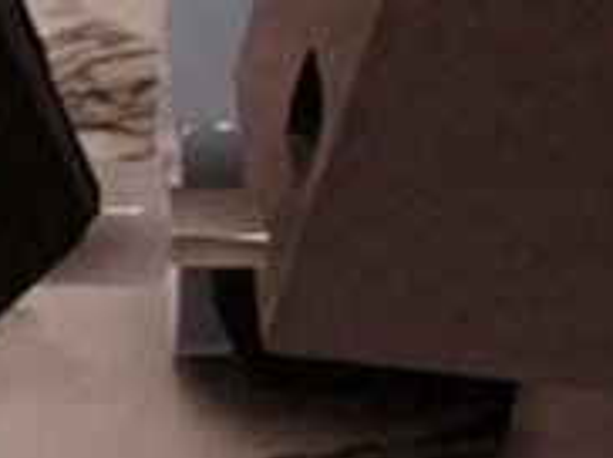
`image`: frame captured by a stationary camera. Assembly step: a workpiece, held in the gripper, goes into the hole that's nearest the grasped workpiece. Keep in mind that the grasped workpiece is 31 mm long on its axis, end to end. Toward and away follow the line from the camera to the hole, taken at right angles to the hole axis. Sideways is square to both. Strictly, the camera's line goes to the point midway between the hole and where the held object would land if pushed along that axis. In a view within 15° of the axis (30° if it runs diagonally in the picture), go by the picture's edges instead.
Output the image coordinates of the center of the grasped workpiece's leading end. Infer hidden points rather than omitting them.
[262, 226]

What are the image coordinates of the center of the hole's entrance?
[304, 119]

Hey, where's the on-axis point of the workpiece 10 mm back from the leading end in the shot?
[125, 224]

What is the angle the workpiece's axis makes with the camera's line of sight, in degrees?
79°

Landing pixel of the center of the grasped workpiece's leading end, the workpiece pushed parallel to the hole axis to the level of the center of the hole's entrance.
[281, 229]

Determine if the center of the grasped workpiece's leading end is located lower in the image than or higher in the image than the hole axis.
Lower

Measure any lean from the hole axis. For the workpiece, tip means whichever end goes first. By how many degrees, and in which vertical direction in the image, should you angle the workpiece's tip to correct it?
5° down

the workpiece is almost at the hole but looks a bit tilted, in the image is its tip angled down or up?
its tip is angled up.
